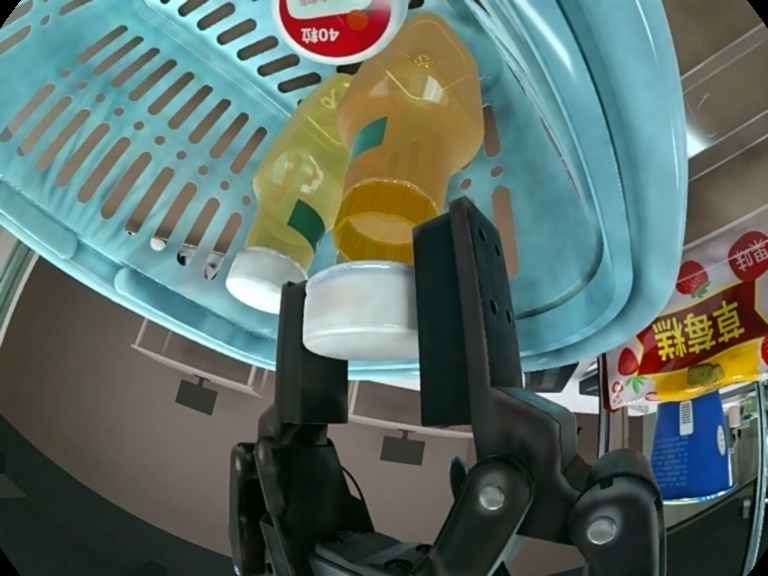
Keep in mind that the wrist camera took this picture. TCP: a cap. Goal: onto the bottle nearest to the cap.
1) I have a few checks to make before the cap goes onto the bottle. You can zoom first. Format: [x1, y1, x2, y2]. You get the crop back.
[280, 160, 510, 390]
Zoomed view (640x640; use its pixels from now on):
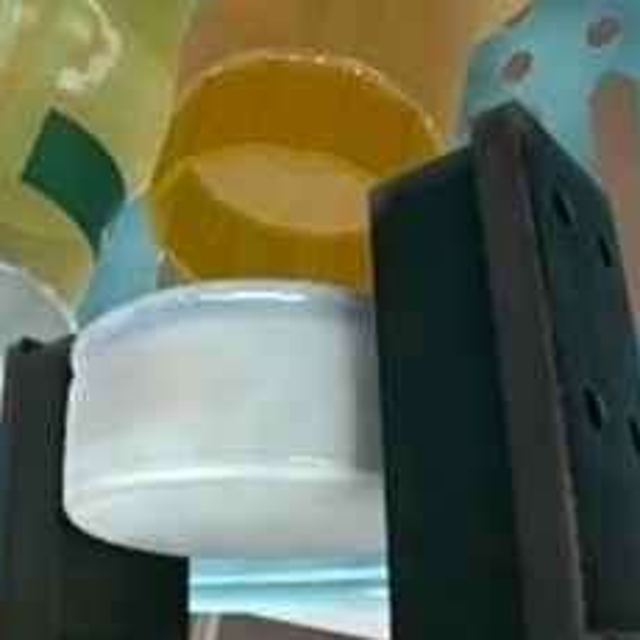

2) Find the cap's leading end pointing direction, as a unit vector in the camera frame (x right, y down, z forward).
[-0.01, -0.92, 0.40]

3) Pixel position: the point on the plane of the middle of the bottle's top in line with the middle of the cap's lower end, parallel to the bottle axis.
[287, 240]

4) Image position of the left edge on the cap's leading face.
[73, 360]

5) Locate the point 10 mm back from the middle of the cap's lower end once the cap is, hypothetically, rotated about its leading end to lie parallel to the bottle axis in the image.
[243, 455]

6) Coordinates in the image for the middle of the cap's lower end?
[261, 367]

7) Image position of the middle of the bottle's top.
[286, 242]

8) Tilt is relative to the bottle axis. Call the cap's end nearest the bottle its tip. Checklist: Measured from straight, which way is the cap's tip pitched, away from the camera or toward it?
The tip is pitched 3.4° toward the camera.

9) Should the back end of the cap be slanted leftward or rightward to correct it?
It should be slanted leftward.

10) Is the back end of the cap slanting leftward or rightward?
It slants rightward.

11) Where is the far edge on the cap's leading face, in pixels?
[247, 427]

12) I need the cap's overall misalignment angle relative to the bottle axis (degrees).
11.1 degrees
